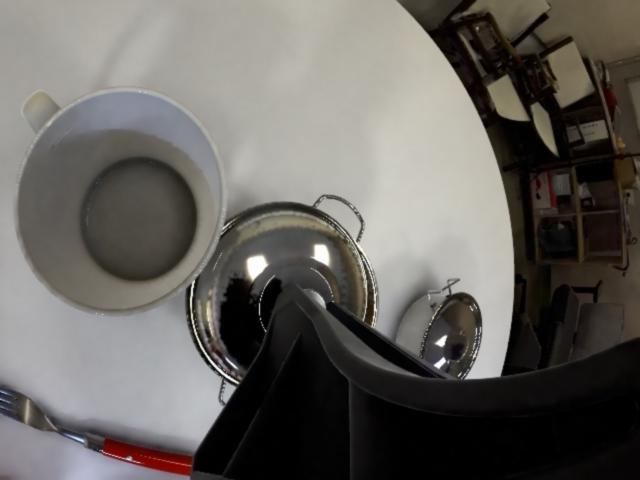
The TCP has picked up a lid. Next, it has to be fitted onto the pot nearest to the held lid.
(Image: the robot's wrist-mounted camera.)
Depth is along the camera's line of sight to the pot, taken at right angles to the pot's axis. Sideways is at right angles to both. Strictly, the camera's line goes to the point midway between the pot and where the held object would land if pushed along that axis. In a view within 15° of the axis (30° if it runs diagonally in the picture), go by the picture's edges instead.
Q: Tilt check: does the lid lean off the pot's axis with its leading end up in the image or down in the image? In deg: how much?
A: 0 degrees
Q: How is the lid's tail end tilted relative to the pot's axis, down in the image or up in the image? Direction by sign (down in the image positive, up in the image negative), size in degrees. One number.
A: 0
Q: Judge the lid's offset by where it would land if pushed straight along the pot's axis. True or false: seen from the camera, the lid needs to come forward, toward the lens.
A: False
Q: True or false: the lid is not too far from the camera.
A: True
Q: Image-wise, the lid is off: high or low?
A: High
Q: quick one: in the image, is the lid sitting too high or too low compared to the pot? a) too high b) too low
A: a
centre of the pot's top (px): (304, 313)
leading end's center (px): (287, 302)
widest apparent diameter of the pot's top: 186 px
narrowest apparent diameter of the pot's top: 167 px
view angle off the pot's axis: 29 degrees
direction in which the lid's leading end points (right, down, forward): [-0.48, 0.02, 0.88]
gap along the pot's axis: 2.8 mm
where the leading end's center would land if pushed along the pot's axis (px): (285, 301)
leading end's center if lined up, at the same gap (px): (306, 314)
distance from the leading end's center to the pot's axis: 12.1 mm
